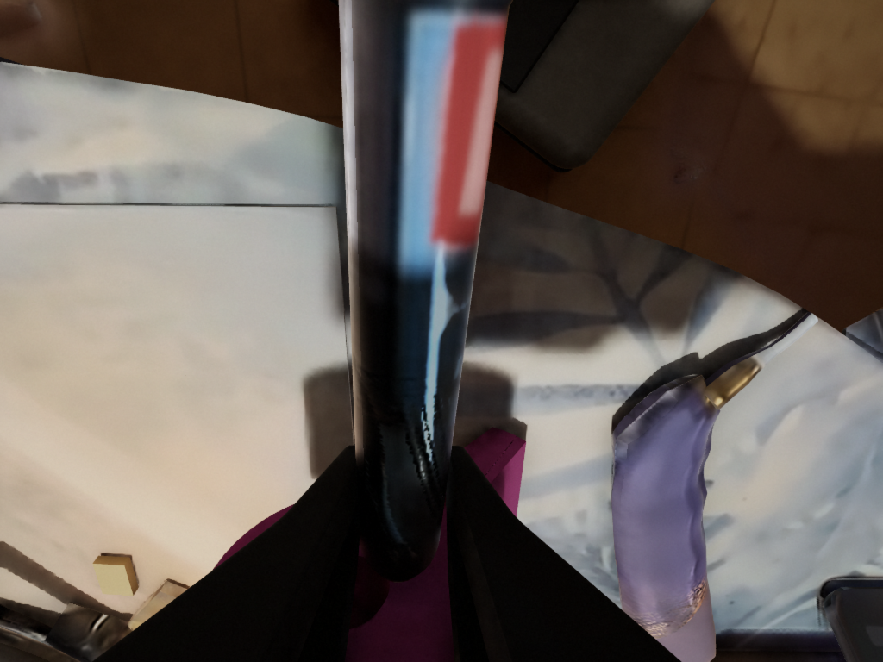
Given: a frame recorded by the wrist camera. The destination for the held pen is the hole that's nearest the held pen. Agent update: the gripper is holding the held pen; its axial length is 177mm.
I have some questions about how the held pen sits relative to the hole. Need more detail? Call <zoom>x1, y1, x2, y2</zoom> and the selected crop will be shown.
<zoom>250, 222, 690, 662</zoom>
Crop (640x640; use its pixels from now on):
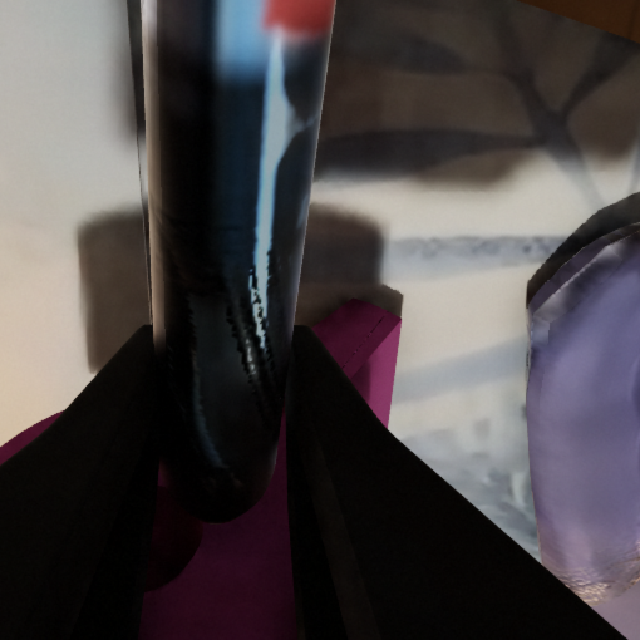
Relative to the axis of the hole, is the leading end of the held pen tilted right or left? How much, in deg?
0.0°
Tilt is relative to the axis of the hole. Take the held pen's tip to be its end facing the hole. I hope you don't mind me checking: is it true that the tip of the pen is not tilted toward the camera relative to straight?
Yes
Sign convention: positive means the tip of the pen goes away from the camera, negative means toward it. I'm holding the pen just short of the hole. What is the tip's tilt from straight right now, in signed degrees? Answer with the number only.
8.5
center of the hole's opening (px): (141, 535)
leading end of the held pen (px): (215, 480)
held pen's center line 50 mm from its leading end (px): (220, 232)
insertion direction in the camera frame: [-0.04, 0.90, 0.43]
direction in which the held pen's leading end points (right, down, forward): [-0.06, 0.83, 0.55]
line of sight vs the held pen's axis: 33.5°
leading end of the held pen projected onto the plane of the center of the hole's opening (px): (215, 533)
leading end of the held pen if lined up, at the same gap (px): (138, 481)
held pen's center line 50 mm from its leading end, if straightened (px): (216, 199)
